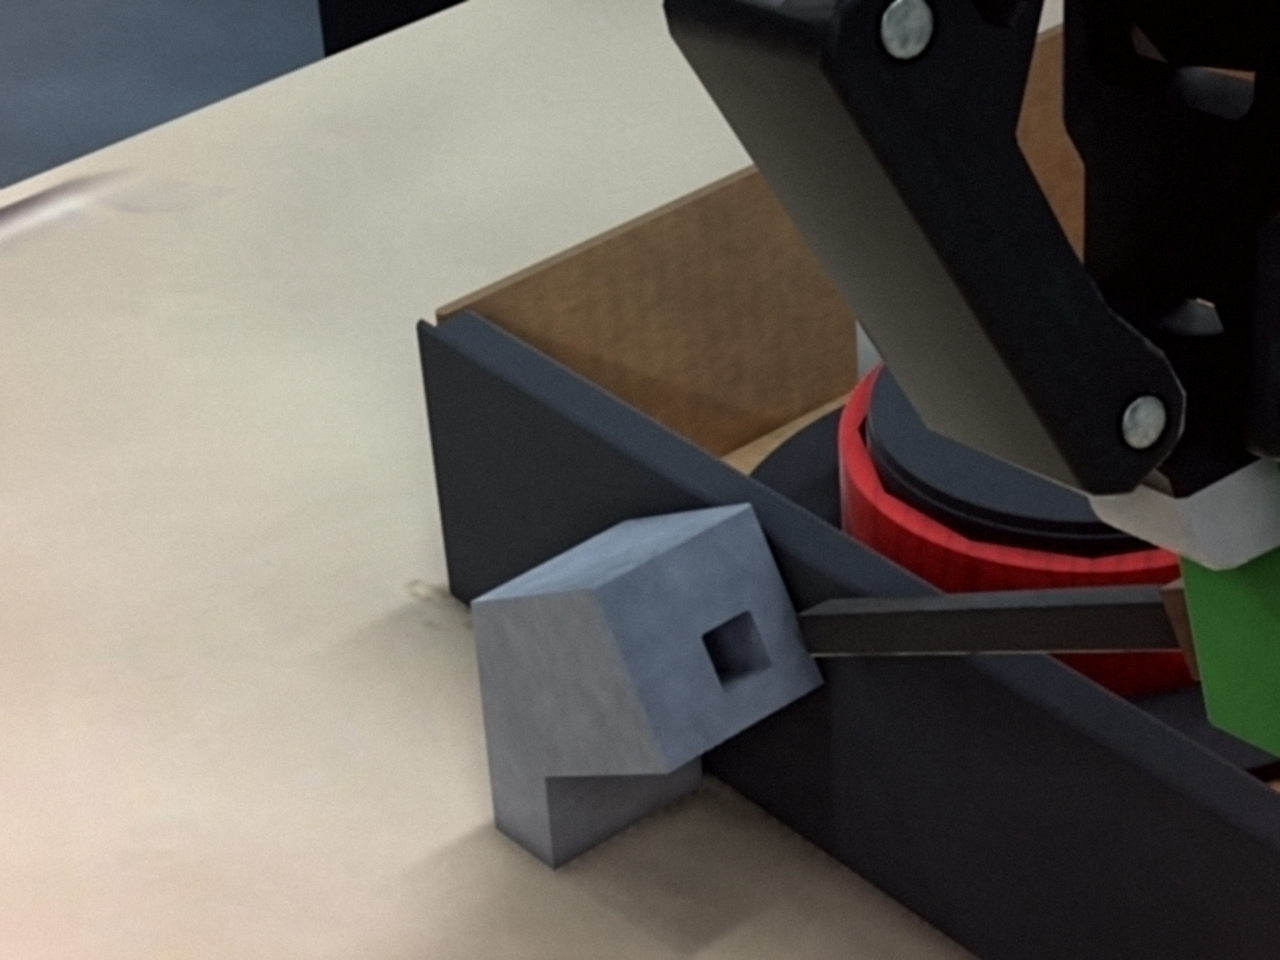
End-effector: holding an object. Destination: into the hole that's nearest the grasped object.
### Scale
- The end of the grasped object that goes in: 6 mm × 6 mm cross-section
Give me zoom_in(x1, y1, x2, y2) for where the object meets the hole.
zoom_in(610, 430, 970, 790)
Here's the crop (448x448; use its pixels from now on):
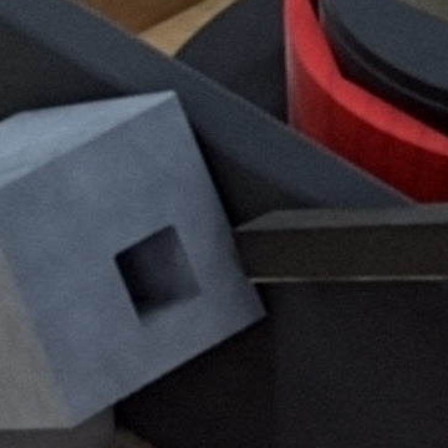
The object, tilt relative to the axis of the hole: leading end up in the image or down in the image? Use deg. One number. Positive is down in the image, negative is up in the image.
-1
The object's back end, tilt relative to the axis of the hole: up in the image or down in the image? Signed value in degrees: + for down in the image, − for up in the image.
1
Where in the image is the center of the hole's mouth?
(158, 275)
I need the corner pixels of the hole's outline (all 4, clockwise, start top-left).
(112, 255), (173, 222), (203, 295), (142, 329)
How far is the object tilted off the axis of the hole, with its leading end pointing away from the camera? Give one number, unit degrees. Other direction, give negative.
9
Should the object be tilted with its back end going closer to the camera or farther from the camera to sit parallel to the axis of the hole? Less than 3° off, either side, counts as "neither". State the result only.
Farther
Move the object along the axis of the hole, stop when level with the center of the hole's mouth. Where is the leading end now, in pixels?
(163, 253)
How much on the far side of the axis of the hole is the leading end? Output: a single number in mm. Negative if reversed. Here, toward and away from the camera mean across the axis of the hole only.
1.0
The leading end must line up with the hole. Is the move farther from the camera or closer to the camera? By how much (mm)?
Closer, 1.0 mm
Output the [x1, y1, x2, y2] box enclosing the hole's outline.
[112, 222, 203, 329]
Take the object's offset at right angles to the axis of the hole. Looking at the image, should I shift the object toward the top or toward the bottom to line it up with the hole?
Shift it toward the bottom of the image.
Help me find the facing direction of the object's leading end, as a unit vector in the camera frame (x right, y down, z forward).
[-0.39, 0.05, 0.92]
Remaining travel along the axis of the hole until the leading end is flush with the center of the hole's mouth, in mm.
15.3 mm
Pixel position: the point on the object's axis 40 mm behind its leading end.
(406, 241)
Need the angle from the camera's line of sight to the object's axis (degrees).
25°
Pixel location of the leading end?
(238, 246)
